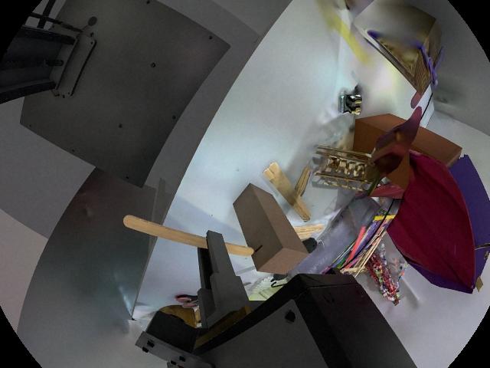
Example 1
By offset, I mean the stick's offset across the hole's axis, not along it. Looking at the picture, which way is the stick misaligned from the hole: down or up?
Down

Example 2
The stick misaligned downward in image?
Yes

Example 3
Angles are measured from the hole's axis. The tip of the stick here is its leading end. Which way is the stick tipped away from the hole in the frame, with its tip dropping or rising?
rising

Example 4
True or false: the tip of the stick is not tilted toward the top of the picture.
False

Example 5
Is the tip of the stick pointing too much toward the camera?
Yes

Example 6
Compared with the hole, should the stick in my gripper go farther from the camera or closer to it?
It should go closer to the camera.
